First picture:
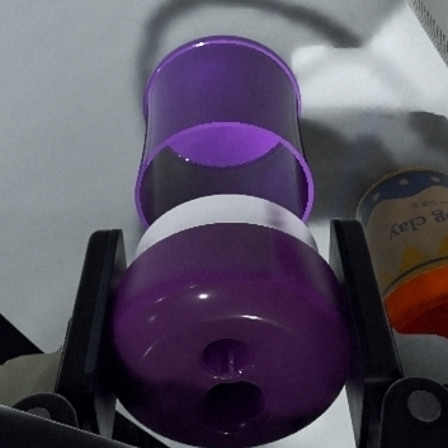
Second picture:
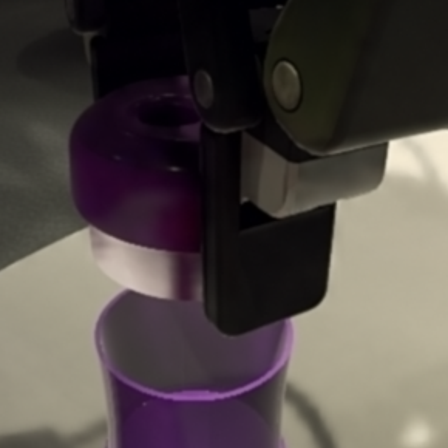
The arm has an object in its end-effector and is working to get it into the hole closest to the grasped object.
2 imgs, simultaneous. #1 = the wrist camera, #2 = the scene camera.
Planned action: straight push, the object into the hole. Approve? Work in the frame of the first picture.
Yes. It's lined up and straight, so guide it straight in.
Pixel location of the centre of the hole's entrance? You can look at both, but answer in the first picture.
(224, 197)
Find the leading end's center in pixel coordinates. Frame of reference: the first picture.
(227, 269)
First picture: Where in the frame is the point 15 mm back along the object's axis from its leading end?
(228, 326)
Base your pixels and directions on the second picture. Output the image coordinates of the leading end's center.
(192, 240)
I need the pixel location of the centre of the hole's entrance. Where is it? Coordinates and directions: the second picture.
(194, 329)
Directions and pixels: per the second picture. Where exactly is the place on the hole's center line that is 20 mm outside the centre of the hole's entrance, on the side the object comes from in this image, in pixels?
(193, 252)
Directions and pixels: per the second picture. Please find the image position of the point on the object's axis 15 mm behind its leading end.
(194, 171)
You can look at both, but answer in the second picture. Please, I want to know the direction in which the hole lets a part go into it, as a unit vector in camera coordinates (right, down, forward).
[-0.05, 0.80, 0.60]
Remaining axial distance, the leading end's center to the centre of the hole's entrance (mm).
23 mm
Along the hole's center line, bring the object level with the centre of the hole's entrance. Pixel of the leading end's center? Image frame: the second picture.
(192, 330)
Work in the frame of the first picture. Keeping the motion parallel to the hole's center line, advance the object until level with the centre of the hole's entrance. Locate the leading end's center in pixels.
(225, 198)
